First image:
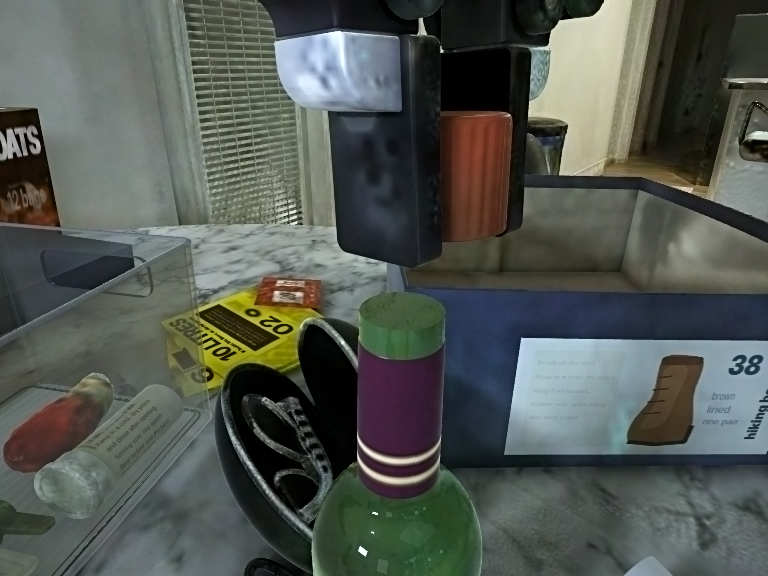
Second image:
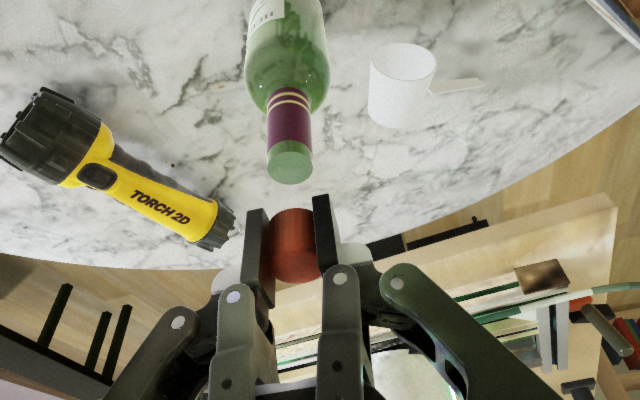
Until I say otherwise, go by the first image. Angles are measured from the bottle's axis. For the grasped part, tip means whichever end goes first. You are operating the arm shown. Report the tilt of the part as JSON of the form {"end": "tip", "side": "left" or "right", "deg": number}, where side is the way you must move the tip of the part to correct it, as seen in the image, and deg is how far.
{"end": "tip", "side": "left", "deg": 2}
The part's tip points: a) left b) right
b
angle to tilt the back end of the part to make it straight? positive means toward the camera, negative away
+3°
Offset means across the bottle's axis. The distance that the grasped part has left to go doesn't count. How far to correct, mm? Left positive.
9 mm
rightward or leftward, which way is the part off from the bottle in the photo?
rightward
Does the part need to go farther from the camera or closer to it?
Farther from the camera, by 9 mm.
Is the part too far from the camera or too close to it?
Too close to the camera, by 9 mm.
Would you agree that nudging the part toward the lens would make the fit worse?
Yes
